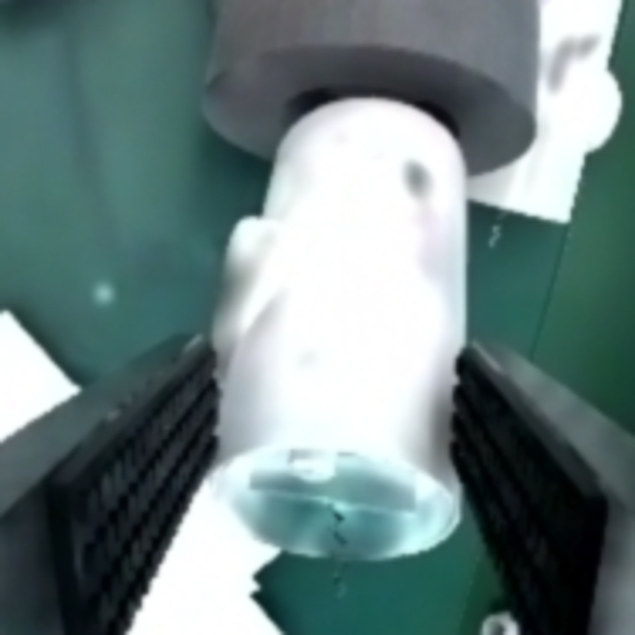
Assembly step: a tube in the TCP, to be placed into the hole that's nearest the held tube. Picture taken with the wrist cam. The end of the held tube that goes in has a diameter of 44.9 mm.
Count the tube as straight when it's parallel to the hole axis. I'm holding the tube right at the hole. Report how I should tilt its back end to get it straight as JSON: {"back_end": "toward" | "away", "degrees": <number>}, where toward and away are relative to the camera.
{"back_end": "away", "degrees": 29}
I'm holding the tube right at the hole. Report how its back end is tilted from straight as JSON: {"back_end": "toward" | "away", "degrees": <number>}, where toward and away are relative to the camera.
{"back_end": "toward", "degrees": 29}
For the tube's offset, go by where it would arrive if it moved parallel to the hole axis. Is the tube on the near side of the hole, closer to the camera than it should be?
Yes
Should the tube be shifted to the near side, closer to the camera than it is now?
No
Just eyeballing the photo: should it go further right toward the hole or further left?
It should go further left.
